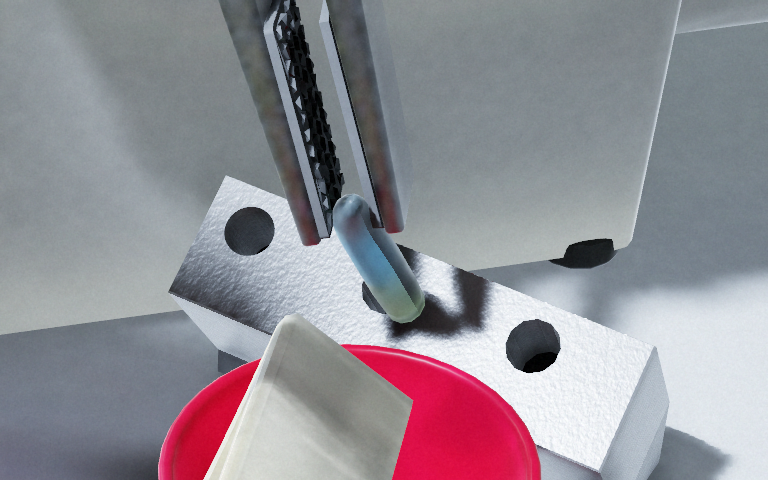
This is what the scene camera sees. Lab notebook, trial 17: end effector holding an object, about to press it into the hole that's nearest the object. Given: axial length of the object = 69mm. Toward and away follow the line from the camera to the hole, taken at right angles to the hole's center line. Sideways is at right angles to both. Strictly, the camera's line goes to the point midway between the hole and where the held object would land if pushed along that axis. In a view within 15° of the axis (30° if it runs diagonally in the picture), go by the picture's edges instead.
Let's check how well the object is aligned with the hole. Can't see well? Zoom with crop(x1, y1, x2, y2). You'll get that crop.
crop(340, 230, 500, 390)
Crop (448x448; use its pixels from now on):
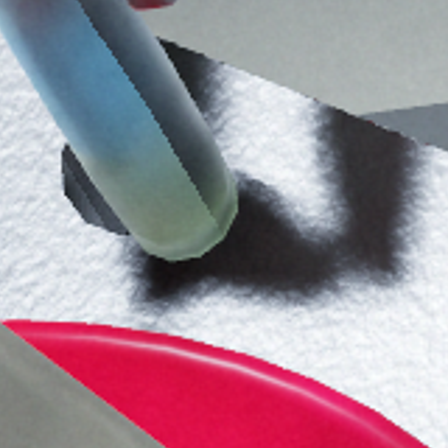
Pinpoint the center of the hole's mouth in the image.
(135, 161)
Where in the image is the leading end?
(183, 207)
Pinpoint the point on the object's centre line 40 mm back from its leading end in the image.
(77, 36)
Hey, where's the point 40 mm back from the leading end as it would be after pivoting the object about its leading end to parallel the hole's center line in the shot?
(97, 58)
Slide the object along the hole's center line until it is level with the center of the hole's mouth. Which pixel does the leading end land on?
(186, 212)
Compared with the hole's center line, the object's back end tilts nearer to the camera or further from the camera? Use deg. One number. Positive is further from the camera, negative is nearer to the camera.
+4
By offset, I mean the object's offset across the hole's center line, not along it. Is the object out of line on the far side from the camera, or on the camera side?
On the camera side, 6.1 mm.
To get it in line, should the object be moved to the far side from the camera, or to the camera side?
To the far side from the camera, 6.1 mm.
